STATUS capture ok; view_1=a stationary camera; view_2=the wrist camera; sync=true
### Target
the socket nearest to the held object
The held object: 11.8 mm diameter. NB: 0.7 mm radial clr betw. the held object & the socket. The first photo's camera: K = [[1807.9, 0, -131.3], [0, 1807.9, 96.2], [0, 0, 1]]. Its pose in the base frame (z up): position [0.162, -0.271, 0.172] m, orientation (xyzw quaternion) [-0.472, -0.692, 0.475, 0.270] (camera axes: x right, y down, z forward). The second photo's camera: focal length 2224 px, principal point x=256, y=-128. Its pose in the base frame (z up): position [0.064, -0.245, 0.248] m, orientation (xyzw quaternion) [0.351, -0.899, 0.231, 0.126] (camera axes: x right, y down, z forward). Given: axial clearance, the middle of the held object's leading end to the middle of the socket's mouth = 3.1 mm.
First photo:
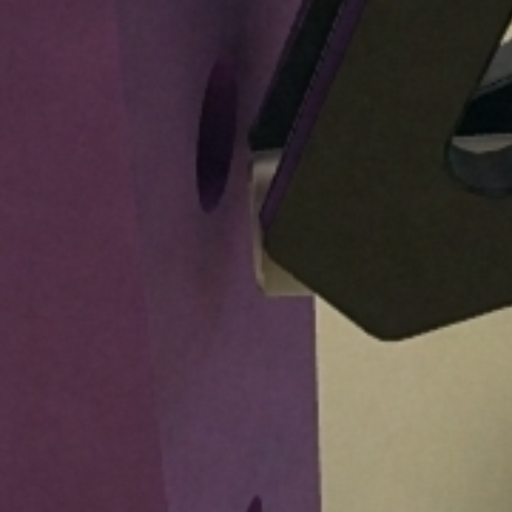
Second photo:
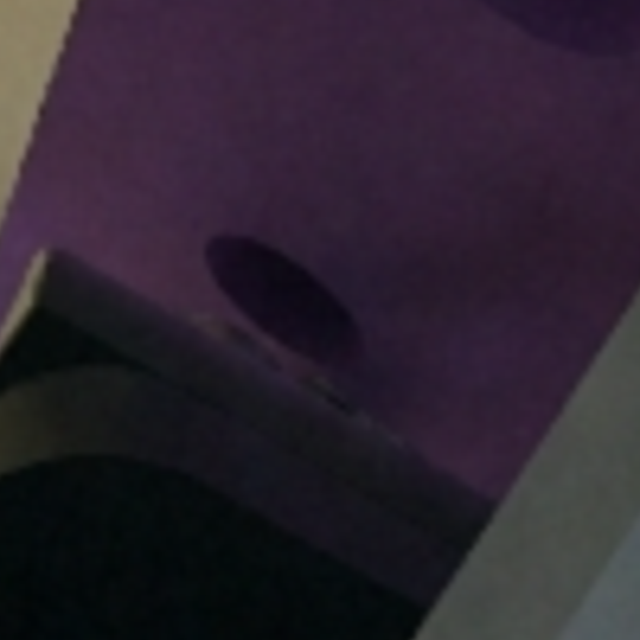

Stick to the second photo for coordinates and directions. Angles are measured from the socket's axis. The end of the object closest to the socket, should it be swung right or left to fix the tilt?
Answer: It should be swung right.
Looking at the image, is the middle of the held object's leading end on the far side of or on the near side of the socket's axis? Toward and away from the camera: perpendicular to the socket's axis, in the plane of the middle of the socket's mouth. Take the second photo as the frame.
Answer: Far side
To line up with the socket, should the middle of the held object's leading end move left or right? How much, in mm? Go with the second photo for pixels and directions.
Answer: Right, 2.0 mm
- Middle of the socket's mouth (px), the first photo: x=217, y=132
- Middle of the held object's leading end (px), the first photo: x=254, y=224
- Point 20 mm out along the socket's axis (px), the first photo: x=478, y=161
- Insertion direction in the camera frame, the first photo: [-0.91, -0.10, 0.40]
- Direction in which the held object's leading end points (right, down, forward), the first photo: [-0.97, 0.08, 0.24]
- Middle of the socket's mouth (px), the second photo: x=284, y=302
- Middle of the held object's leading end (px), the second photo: x=211, y=349
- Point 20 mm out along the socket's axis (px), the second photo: x=105, y=539
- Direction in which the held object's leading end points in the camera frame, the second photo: [0.36, -0.75, 0.56]
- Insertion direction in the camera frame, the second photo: [0.57, -0.65, 0.50]
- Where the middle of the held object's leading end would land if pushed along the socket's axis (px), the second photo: x=237, y=316
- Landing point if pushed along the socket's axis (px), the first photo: x=216, y=219
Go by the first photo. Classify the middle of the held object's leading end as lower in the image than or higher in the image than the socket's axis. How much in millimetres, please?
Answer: Lower, 7.0 mm
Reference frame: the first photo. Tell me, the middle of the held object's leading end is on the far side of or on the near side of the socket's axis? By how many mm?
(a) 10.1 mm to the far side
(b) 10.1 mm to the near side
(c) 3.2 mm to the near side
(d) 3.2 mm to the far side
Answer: d
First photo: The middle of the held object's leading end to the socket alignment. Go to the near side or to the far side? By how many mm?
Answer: Near side, 3.2 mm
